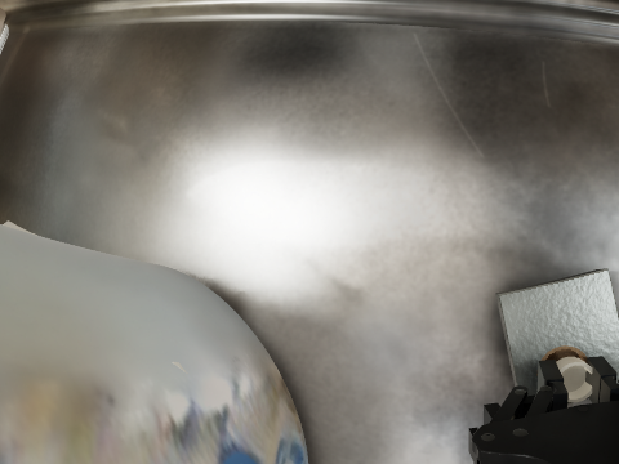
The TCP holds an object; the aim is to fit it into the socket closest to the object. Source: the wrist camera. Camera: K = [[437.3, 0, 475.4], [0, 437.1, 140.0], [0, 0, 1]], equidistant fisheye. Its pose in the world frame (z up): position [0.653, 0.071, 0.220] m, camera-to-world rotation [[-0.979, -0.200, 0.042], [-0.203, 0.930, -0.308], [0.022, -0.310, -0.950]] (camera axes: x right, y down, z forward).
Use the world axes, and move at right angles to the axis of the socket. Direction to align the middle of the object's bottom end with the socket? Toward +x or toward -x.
+x
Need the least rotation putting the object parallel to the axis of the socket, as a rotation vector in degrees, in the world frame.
[1, 0, 0]
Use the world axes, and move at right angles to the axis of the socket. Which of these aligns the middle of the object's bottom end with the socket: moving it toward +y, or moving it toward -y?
-y
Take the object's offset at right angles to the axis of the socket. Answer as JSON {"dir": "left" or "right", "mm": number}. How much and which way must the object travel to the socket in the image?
{"dir": "left", "mm": 1.8}
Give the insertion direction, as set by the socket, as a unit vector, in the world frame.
[0.00, 0.00, -1.00]
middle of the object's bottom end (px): [568, 375]
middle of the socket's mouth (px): [564, 371]
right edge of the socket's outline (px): [586, 369]
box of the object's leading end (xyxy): [548, 356, 588, 394]
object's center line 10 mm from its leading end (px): [573, 380]
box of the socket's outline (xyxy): [540, 349, 586, 393]
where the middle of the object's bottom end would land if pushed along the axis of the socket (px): [568, 374]
